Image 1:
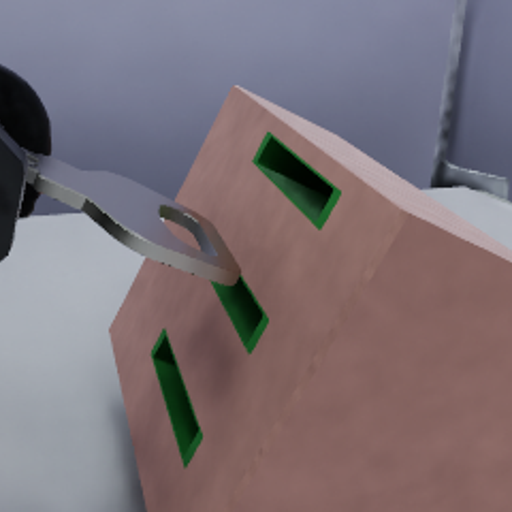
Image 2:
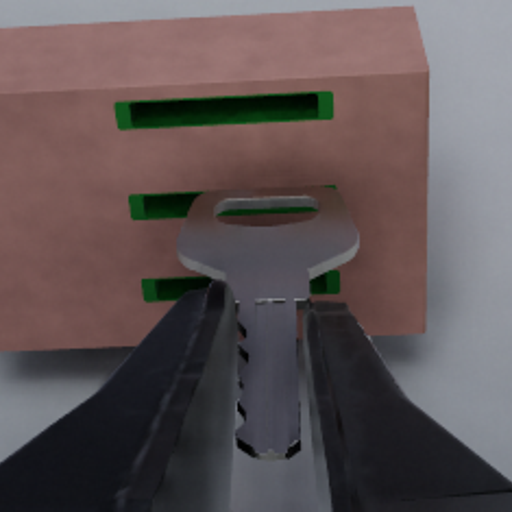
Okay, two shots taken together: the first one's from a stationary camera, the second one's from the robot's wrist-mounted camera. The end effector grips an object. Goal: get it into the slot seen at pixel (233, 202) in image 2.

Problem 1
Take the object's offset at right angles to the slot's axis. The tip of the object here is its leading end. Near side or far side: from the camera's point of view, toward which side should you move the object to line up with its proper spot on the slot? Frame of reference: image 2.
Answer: Far side
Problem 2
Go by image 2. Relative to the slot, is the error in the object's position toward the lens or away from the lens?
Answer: Toward the lens
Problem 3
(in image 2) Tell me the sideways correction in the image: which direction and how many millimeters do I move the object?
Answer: Left, 5.2 mm
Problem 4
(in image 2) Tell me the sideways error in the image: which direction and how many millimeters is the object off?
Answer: Right, 5.2 mm
